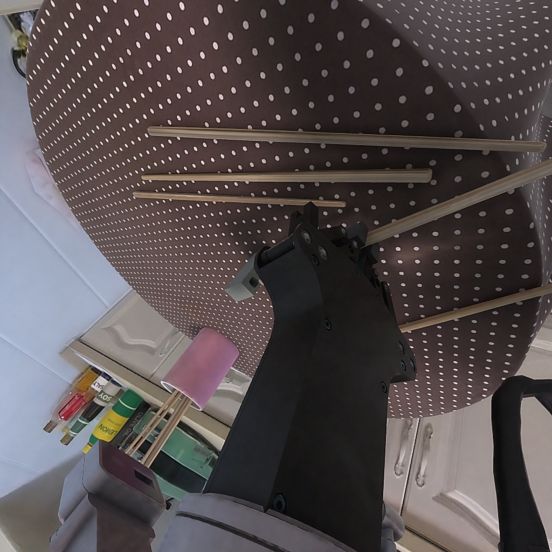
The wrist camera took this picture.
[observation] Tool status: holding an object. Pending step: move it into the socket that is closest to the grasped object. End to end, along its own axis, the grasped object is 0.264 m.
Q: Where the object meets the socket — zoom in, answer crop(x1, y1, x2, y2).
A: crop(200, 250, 300, 350)
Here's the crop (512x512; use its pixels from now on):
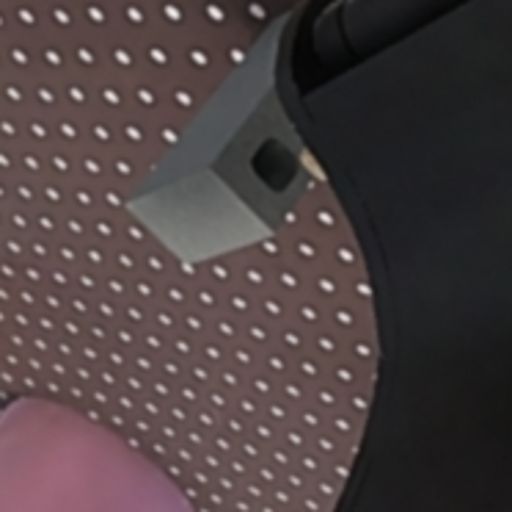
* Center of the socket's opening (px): [275, 164]
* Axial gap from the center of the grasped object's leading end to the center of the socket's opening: 14 mm

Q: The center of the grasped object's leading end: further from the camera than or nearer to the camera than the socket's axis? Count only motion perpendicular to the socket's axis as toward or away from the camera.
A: Nearer

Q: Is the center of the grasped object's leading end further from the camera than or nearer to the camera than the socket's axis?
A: Nearer
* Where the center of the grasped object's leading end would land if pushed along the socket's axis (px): [270, 177]
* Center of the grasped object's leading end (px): [315, 159]

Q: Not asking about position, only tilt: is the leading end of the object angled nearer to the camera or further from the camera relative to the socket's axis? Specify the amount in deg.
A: Hard to tell from this view: probably between 14° nearer and 16° further. I'd look again from closer, or from another side.

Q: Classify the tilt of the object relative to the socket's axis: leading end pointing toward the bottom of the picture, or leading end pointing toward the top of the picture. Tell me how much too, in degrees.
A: Hard to tell from this view: somewhere between 16° up and 14° down. I'd look again from closer, or from another side.
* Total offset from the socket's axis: 3 mm
